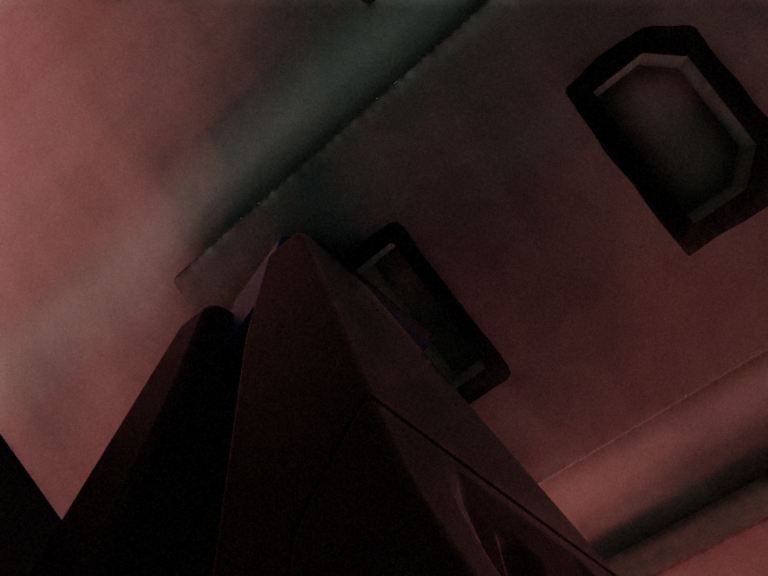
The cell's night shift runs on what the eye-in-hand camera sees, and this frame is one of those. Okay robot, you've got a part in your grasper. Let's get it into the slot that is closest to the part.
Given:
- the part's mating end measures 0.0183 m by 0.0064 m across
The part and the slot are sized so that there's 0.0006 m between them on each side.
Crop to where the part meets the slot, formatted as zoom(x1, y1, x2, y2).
zoom(160, 130, 600, 570)
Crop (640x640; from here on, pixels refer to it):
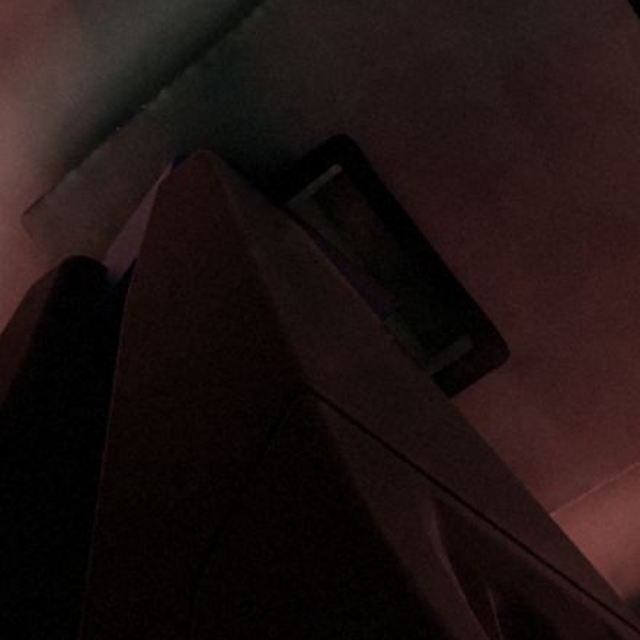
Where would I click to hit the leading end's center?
[295, 259]
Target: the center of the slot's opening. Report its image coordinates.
[372, 278]
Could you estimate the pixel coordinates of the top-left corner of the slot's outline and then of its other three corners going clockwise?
[271, 212], [337, 160], [477, 347], [406, 394]
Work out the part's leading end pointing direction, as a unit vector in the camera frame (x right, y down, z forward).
[0.27, -0.18, 0.94]
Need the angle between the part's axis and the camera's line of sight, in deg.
21°
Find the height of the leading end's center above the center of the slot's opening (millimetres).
1.0 mm
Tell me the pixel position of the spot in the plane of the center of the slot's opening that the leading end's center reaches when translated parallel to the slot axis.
[299, 257]
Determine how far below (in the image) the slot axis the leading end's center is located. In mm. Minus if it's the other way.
-1.5
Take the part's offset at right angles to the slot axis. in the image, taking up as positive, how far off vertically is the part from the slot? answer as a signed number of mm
+1.5 mm
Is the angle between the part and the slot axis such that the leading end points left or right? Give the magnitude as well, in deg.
left, 1°
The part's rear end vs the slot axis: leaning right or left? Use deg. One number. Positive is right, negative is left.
1
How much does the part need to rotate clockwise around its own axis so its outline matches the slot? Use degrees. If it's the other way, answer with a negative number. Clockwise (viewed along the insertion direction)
13
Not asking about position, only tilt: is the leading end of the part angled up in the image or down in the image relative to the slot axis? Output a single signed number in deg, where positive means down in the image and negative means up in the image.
-1
